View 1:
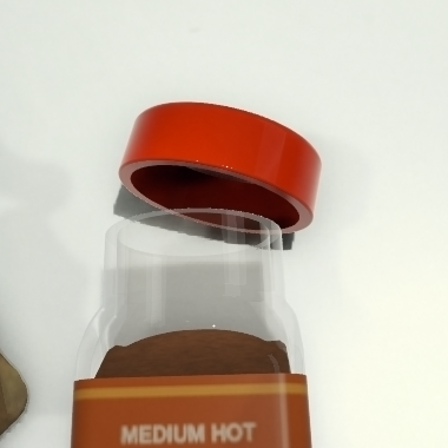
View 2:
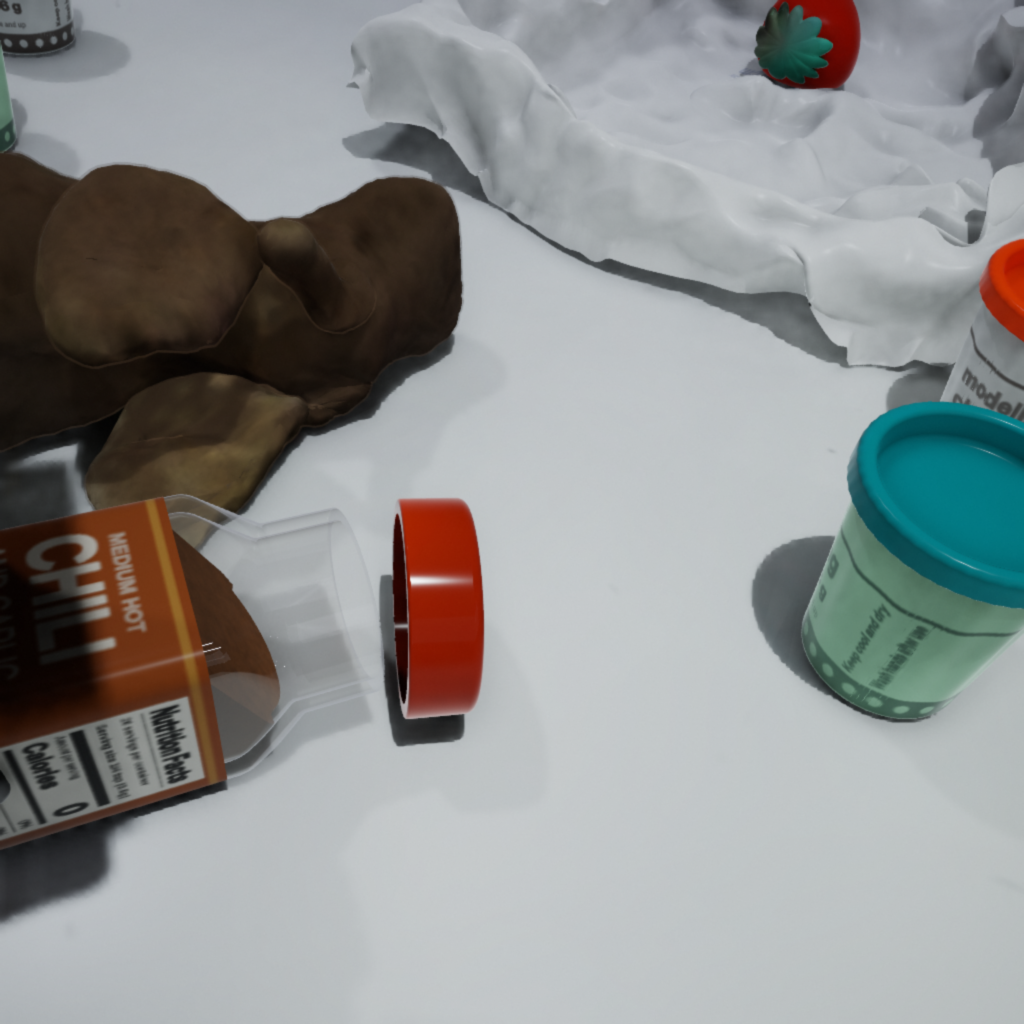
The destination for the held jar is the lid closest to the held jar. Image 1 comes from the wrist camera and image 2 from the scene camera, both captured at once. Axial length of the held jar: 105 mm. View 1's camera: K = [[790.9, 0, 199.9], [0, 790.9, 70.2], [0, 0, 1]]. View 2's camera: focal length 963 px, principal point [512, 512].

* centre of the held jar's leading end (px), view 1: [193, 234]
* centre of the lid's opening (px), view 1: [213, 199]
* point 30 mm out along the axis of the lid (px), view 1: [179, 337]
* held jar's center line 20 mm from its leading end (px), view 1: [194, 330]
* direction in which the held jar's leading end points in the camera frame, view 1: [-0.02, -0.89, 0.46]
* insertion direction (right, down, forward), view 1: [0.24, -0.87, 0.42]
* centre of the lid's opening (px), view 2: [400, 607]
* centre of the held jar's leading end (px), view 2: [355, 598]
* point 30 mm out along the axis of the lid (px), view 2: [246, 615]
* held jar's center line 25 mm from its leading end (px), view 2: [228, 631]
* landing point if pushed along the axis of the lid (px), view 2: [400, 596]
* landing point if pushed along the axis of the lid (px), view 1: [203, 196]

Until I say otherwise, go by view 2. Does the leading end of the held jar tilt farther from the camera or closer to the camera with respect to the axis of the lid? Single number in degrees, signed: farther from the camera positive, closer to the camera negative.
+10

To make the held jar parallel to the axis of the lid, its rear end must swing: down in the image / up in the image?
up

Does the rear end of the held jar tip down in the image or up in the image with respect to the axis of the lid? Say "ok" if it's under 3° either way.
down

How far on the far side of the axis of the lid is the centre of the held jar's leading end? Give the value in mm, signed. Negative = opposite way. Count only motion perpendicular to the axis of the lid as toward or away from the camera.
+1.1

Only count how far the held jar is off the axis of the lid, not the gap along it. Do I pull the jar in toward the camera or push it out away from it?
Pull it in toward the camera, 1.1 mm.
